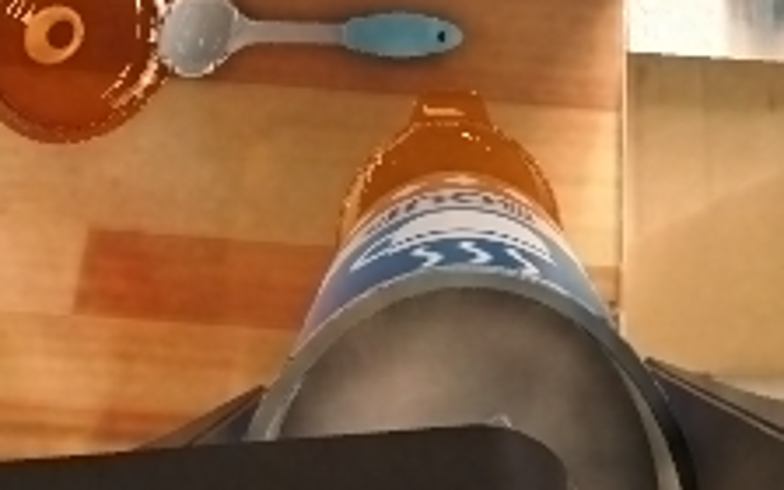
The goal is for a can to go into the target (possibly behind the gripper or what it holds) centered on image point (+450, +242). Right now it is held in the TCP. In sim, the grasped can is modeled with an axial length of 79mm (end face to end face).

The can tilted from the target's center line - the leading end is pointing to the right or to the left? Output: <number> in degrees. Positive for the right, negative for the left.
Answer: 0
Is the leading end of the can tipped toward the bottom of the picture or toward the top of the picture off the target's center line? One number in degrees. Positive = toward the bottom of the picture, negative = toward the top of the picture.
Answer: 1
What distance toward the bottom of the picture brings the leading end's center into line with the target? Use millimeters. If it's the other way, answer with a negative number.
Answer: 10.6
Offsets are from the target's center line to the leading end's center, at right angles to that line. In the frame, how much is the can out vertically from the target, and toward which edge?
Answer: 10.6 mm, toward the top edge
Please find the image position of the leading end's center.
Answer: (454, 321)
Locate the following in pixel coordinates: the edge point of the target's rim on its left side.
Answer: (340, 243)
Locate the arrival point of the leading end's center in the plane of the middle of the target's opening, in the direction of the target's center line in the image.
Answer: (449, 210)
